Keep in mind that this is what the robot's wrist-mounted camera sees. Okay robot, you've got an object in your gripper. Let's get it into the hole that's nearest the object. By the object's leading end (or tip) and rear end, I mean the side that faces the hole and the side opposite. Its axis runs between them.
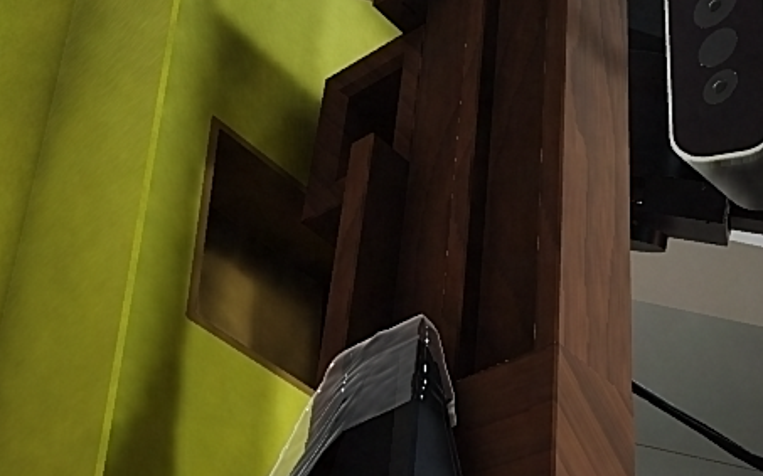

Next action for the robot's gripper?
Tilt the object's rear end 4.5° away from the camera, pivoting on its leading end. Roll it 2.5° counterclockwise, as seen from its rear end. Shift the object 4 mm down in the image and 24 mm towards the camera. Then push it straight in.

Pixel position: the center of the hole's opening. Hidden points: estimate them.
(300, 281)

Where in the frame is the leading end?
(387, 207)

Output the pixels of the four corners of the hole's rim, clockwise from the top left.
(219, 127), (385, 255), (381, 433), (195, 313)

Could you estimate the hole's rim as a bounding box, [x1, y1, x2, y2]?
[195, 127, 385, 433]

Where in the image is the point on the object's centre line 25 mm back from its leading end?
(520, 139)

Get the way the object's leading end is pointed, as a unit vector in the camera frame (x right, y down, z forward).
[-0.76, 0.36, 0.55]

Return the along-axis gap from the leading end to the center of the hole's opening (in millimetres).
3

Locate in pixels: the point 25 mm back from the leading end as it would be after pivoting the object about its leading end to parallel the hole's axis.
(524, 135)

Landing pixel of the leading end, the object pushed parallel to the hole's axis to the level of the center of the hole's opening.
(369, 216)
